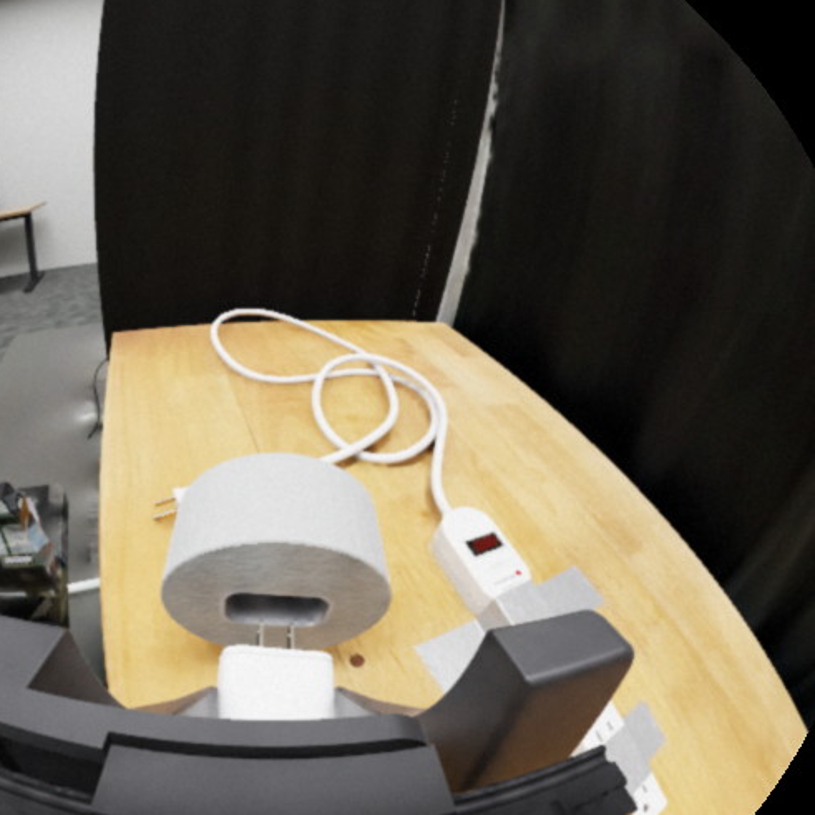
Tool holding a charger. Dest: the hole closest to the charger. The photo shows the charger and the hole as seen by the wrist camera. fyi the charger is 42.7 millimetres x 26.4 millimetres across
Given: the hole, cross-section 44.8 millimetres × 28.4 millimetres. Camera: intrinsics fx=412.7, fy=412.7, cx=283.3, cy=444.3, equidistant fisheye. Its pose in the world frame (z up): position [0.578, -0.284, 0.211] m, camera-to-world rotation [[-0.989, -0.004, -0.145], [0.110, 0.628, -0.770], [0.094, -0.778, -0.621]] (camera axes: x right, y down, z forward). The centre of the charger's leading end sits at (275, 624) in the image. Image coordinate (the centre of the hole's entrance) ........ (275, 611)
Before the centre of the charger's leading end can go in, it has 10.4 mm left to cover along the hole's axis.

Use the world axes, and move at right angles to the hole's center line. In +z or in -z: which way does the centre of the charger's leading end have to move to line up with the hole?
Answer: -z
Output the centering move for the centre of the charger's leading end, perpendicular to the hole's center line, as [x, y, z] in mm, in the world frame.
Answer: [-0.6, 0.1, -7.8]
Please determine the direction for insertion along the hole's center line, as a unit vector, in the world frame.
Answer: [-0.11, -0.99, 0.00]
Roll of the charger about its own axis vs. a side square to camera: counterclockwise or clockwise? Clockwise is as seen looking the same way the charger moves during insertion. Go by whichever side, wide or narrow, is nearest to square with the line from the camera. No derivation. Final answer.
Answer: clockwise
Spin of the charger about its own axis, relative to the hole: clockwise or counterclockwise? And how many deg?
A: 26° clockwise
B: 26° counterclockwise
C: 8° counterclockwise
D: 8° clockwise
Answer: D
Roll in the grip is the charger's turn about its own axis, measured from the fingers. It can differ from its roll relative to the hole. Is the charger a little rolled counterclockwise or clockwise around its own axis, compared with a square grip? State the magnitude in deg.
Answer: 13° clockwise
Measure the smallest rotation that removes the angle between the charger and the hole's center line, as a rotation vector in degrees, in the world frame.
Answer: [1, 0, 0]
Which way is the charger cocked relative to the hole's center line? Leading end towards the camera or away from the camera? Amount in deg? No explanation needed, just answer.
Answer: 1° towards
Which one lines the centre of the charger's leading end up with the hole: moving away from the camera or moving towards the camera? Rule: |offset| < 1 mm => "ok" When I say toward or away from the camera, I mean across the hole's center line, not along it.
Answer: away
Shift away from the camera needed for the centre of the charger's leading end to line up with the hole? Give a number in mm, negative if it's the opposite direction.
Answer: 7.8
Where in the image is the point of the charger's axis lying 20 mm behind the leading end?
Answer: (275, 669)
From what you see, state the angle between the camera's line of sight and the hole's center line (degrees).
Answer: 62
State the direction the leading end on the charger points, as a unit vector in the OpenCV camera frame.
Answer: [-0.01, -0.64, 0.76]
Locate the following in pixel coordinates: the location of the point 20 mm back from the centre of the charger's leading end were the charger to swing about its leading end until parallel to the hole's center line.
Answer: (275, 668)
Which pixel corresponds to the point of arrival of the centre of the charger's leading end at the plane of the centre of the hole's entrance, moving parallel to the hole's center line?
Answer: (275, 602)
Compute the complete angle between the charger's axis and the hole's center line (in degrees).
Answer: 1
